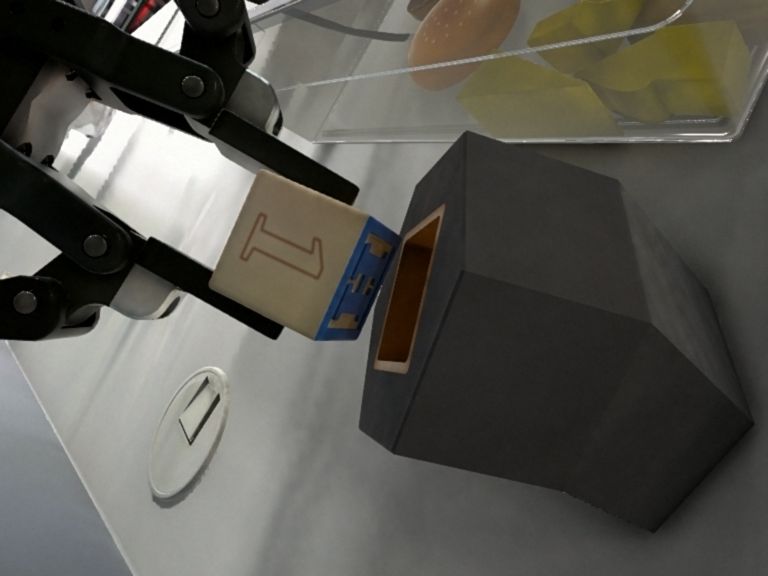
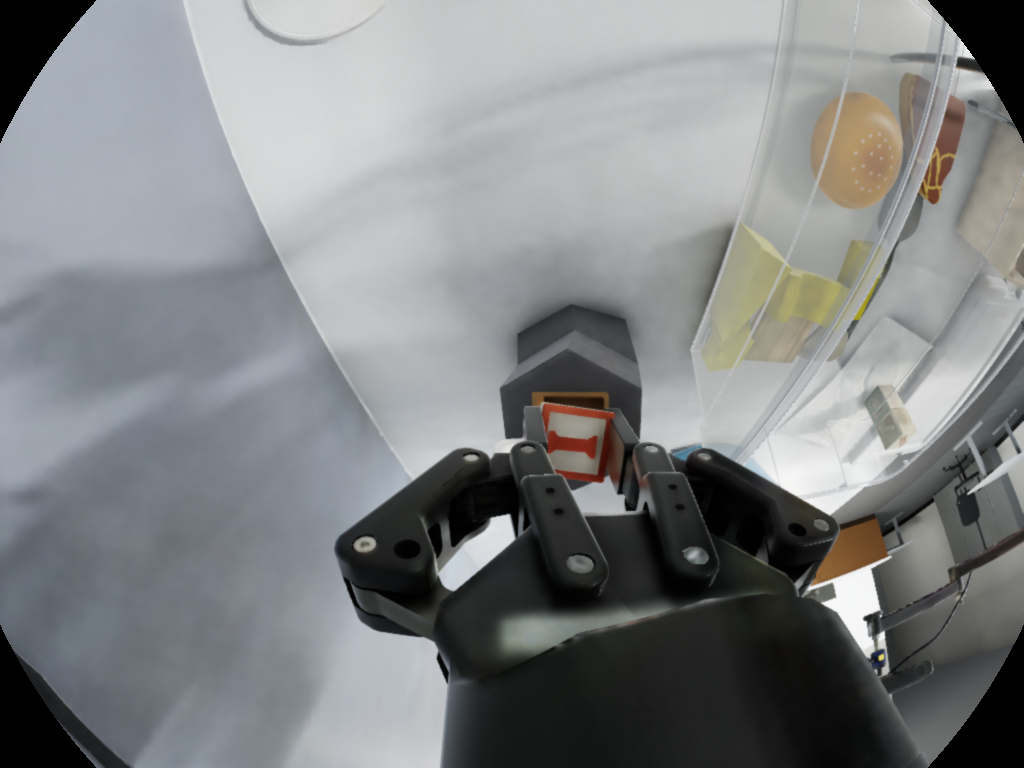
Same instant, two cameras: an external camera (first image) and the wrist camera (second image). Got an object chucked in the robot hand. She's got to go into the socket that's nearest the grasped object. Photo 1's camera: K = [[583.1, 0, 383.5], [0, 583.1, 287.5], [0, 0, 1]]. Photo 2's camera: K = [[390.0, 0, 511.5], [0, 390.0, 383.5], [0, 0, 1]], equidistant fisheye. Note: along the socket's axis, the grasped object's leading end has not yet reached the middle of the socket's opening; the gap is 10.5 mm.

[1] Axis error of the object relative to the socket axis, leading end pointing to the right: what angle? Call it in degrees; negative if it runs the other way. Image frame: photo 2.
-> -7

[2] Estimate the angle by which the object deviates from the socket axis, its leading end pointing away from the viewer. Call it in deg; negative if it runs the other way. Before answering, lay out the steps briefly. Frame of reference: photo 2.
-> Leading end at [567, 436]
30 mm back along its center line: [574, 442]
If it were straight, that would be at [557, 471]
The difference has a component of 27.3 px toward the viewer
At about 2.03 px/mm, that's 27.3 / 2.03 = 13.4 mm
Its tail end leans asin(13.4 / 30) = 27° that way, so its leading end points away from the viewer
=> 27

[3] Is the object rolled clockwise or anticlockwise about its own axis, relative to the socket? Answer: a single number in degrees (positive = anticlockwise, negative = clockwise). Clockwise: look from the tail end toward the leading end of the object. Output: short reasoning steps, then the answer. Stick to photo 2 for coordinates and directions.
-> Across its leading end, its midline runs from [562, 467] to [571, 406]
Matched to the socket, that would run from [567, 467] to [566, 405]
So it's rolled about 10° clockwise
=> -10

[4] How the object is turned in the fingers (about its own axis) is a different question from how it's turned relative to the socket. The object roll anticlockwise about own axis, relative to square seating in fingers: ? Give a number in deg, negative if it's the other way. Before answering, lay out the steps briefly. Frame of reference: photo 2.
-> Across its leading end, its midline runs from [562, 467] to [571, 406]
Square in the fingers, that would run from [566, 467] to [567, 405]
So it's rolled about 7° clockwise
=> -7
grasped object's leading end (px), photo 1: [364, 285]
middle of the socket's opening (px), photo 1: [405, 294]
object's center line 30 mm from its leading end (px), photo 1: [262, 238]
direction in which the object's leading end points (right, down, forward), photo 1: [0.87, 0.40, -0.28]
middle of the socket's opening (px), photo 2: [570, 426]
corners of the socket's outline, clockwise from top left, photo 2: [535, 396], [603, 396], [603, 455], [540, 453]
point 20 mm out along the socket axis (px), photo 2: [565, 446]
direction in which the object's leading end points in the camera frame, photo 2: [0.04, 0.06, 1.00]
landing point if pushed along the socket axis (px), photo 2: [569, 426]
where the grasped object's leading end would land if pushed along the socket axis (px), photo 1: [405, 296]

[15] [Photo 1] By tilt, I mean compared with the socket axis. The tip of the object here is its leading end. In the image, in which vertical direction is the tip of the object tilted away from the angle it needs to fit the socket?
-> Down

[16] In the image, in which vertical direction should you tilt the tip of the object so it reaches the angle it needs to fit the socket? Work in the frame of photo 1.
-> Up
